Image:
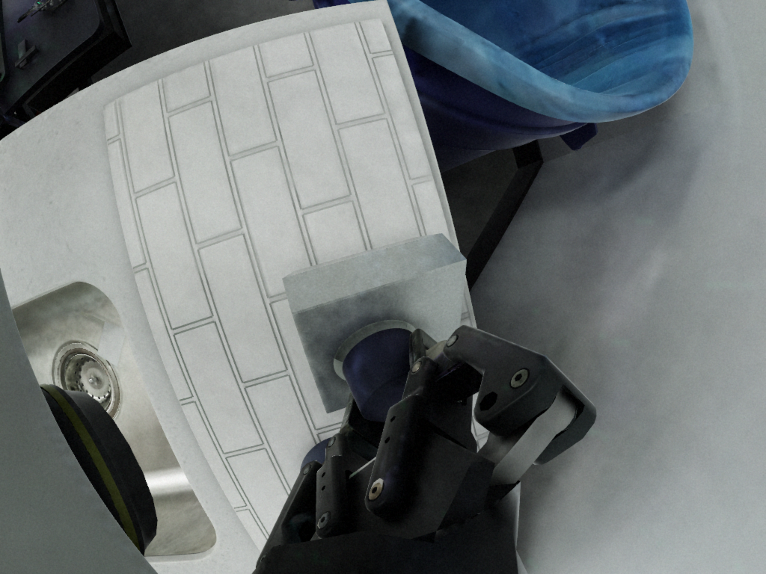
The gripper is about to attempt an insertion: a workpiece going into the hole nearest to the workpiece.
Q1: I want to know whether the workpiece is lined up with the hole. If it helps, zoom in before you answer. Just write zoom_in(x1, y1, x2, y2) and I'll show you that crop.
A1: zoom_in(300, 280, 490, 470)
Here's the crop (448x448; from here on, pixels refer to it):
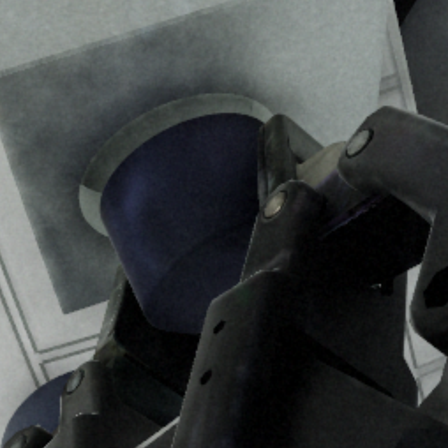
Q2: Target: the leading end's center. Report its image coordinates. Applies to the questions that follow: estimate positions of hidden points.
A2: (188, 179)
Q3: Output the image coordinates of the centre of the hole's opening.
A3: (182, 173)
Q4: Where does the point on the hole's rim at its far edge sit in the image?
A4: (209, 226)
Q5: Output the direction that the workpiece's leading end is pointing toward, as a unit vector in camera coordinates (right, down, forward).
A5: [-0.40, -0.62, 0.67]
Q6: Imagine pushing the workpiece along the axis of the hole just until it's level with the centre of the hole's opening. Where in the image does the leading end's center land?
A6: (186, 175)
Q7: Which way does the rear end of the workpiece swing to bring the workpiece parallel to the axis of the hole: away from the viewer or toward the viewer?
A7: toward
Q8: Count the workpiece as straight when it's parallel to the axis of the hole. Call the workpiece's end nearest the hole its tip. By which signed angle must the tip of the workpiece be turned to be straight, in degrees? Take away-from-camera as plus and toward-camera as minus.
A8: +3.1°
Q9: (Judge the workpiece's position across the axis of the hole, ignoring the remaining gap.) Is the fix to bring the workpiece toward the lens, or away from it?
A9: Toward the lens, 1.1 mm.
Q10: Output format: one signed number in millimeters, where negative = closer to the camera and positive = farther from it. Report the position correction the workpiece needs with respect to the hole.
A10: -1.1
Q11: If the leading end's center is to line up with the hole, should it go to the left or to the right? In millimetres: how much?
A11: left, 0.6 mm
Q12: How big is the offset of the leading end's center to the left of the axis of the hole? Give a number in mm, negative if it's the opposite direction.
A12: -0.6
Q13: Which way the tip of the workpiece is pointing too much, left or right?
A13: It points too much to the left.
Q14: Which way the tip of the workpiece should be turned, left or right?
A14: It should be turned to the right.
